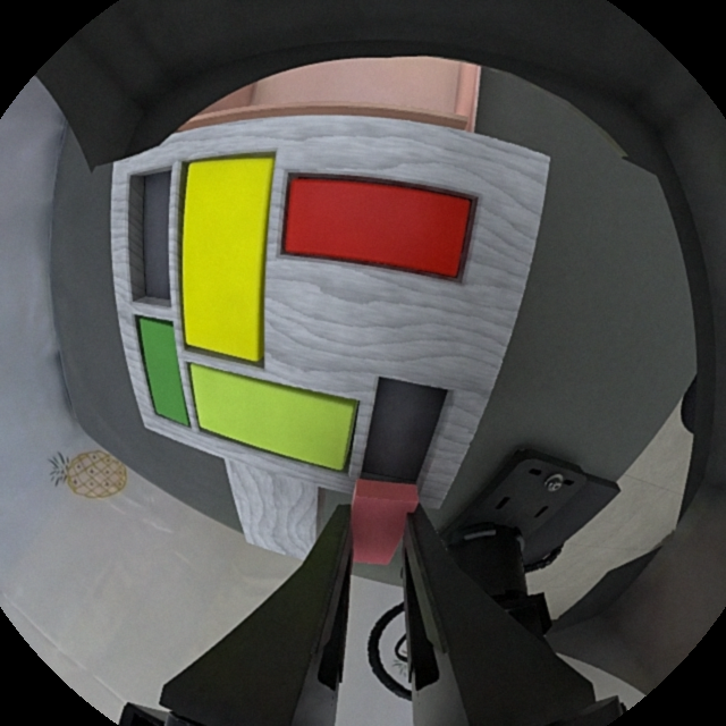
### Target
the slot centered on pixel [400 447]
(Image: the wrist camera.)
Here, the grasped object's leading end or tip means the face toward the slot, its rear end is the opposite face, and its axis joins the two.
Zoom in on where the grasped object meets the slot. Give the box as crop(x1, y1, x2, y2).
crop(250, 320, 530, 600)
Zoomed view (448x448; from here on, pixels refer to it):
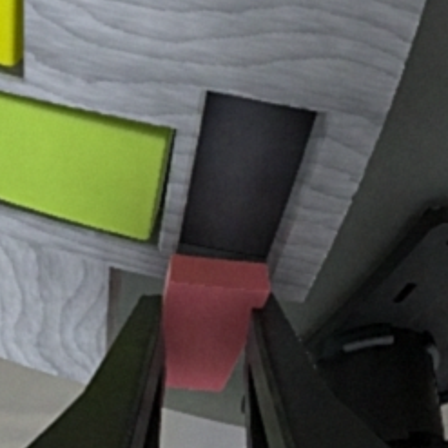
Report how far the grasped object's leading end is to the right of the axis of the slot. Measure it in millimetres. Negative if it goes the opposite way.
-5.0
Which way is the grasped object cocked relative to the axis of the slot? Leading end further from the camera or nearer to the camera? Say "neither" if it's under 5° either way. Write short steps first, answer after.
Leading end at (200, 319)
10 mm back along its center line: (200, 356)
If it were straight, that would be at (194, 356)
The difference has a component of 0.3 px nearer to the camera
At about 2.27 px/mm, that's 0.3 / 2.27 = 0.1 mm
Its rear end leans asin(0.1 / 10) = 1° that way, so its leading end points further from the camera
Final answer: neither
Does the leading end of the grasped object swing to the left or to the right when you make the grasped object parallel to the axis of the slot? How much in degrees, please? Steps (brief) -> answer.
Leading end at (200, 319)
10 mm back along its center line: (200, 356)
If it were straight, that would be at (194, 356)
The difference has a component of 6.0 px to the right
At about 4.79 px/mm, that's 6.0 / 4.79 = 1.3 mm
Its rear end leans asin(1.3 / 10) = 7° that way, so its leading end points to the left
Final answer: Right, 7°
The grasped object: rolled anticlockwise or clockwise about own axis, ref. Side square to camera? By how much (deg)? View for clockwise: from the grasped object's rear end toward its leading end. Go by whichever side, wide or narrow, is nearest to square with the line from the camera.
Clockwise, 10°
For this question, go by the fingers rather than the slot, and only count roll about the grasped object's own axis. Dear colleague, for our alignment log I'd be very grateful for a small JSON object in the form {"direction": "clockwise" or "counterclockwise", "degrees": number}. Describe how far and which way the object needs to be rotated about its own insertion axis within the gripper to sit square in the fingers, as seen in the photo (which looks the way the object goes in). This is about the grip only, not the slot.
{"direction": "counterclockwise", "degrees": 10}
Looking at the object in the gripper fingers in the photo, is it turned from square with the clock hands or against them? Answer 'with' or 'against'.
with
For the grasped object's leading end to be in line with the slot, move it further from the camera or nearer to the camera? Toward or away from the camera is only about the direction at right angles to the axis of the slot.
Nearer
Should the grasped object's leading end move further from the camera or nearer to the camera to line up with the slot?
Nearer
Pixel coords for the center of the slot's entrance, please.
(240, 203)
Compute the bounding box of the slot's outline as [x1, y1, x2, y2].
[170, 89, 330, 284]
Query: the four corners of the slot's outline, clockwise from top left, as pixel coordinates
(203, 89), (330, 113), (267, 284), (170, 267)
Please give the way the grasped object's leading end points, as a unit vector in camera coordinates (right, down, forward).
[0.03, -0.43, 0.90]
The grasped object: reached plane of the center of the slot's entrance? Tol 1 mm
No
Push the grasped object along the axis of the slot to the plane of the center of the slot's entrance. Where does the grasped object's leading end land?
(204, 294)
